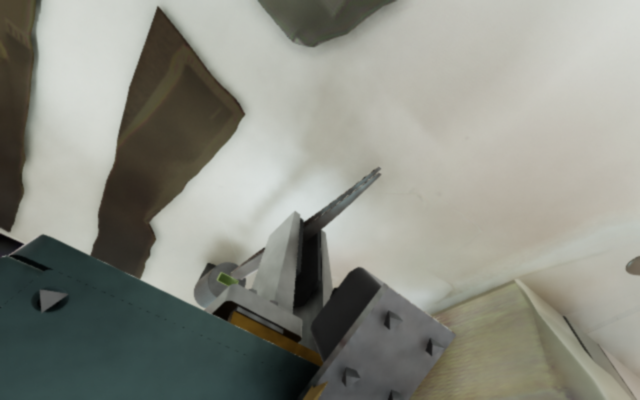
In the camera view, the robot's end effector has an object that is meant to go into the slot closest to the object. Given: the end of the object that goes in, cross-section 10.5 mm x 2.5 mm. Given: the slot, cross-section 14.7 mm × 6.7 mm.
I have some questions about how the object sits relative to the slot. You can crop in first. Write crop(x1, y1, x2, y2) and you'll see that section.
crop(190, 210, 290, 310)
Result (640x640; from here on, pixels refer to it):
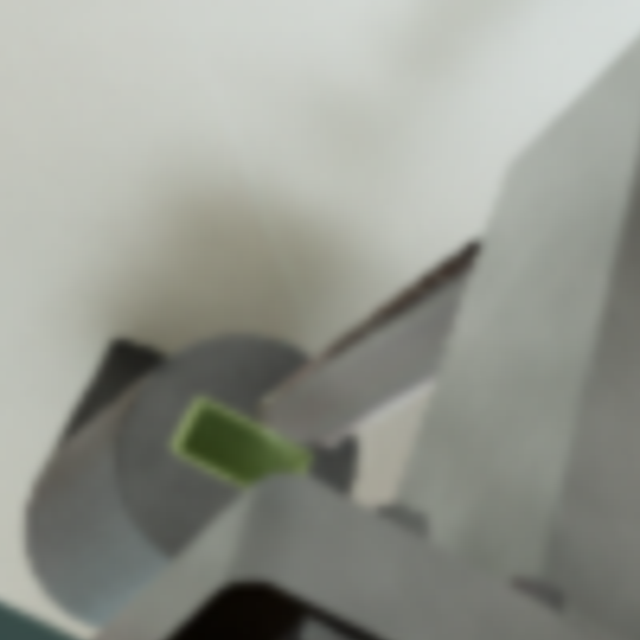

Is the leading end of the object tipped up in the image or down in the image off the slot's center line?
Down

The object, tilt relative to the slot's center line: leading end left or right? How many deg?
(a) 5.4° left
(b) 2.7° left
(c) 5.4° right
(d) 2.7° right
a

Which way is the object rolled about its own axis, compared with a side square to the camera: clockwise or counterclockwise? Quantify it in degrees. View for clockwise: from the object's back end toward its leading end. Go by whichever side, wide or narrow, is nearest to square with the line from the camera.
29.8° counterclockwise

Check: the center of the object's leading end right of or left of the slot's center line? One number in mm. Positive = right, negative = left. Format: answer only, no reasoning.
0

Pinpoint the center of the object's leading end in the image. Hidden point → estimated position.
(277,434)

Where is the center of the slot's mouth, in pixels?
(243,452)

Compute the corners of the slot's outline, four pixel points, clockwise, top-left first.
(203,401), (307,453), (283,503), (176,450)

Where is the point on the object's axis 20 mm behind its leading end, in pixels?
(359,378)

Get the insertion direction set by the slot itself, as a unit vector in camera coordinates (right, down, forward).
[-0.57, 0.42, 0.70]

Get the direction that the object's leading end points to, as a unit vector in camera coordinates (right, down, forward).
[-0.65, 0.49, 0.59]

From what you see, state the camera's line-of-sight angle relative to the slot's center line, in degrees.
21.1

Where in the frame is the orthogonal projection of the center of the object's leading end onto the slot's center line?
(278,429)

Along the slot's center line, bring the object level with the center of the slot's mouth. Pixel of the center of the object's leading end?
(242,456)

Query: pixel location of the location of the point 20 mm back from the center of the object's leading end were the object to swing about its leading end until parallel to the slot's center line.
(340,395)
